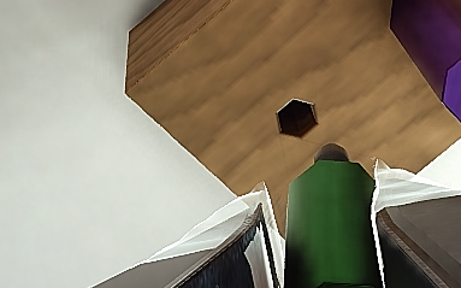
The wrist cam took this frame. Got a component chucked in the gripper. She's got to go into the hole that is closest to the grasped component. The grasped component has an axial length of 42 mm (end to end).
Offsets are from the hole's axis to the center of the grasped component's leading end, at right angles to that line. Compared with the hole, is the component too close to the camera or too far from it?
Too close

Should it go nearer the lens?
No

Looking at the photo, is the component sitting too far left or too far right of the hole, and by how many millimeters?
Too far right, 3.3 mm

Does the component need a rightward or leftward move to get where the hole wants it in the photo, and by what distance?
Leftward, 3.3 mm

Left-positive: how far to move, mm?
3.3 mm

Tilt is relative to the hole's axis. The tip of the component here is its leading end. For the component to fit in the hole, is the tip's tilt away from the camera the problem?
Yes

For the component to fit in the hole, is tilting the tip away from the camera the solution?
No

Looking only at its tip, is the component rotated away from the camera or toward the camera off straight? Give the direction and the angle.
Away from the camera, 8°

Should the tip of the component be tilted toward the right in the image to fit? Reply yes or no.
no

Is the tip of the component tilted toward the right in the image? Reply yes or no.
yes

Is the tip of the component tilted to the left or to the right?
The tip is tilted to the right.
